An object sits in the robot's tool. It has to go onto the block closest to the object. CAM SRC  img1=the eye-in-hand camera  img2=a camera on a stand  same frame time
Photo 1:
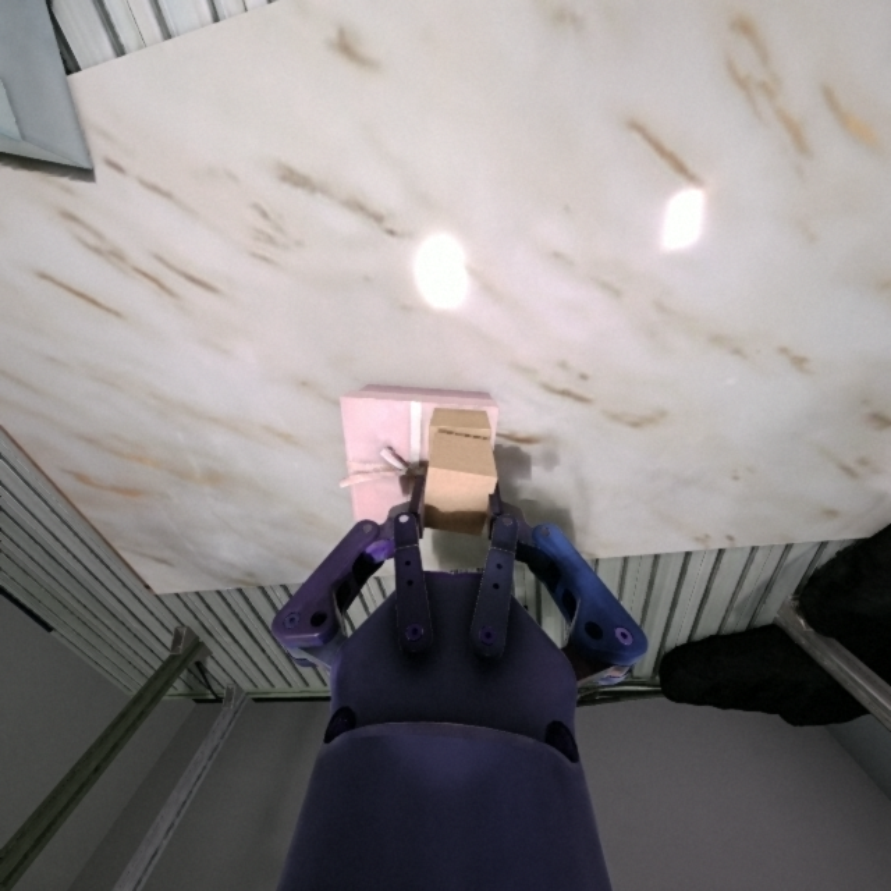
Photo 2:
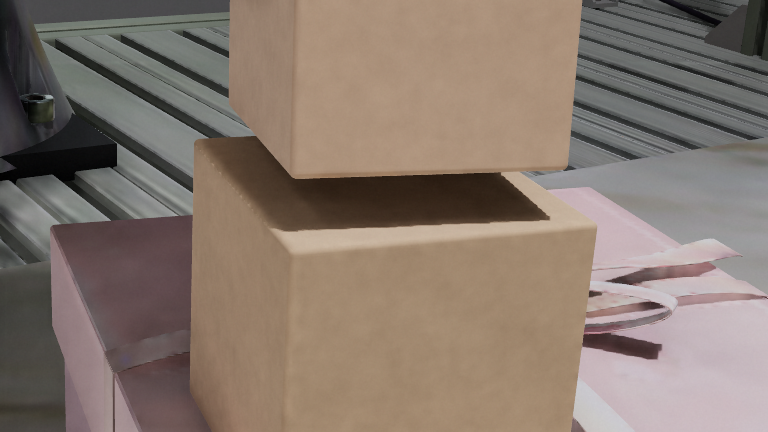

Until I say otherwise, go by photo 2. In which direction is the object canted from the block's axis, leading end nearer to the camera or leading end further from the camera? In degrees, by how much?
Nearer, 3°

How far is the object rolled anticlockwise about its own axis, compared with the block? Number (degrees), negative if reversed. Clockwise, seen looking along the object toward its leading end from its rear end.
-6

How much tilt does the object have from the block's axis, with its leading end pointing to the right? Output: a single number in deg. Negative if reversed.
1

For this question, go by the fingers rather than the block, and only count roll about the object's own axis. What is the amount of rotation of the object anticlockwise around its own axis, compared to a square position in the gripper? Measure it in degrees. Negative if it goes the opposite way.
-10

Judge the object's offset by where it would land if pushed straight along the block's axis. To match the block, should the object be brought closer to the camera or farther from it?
Closer

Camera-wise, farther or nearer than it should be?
Farther

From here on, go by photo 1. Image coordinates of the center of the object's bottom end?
[457, 463]

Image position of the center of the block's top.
[458, 458]

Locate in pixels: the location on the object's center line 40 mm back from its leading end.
[456, 495]

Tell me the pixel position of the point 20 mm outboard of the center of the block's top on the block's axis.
[457, 470]

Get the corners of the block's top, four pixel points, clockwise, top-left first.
[428, 425], [492, 429], [484, 487], [427, 483]

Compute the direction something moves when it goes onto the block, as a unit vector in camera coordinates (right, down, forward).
[0.05, -0.42, 0.90]

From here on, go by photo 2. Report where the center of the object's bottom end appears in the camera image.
[385, 136]

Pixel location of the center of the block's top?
[383, 177]

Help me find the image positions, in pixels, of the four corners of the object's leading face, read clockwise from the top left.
[227, 106], [456, 103], [569, 171], [291, 180]

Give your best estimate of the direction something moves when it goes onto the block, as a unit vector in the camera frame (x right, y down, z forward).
[-0.07, 0.94, 0.34]

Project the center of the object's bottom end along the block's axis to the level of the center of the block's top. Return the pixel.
[382, 175]

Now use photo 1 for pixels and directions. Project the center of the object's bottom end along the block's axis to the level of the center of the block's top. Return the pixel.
[457, 459]

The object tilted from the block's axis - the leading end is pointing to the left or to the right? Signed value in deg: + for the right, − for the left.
0
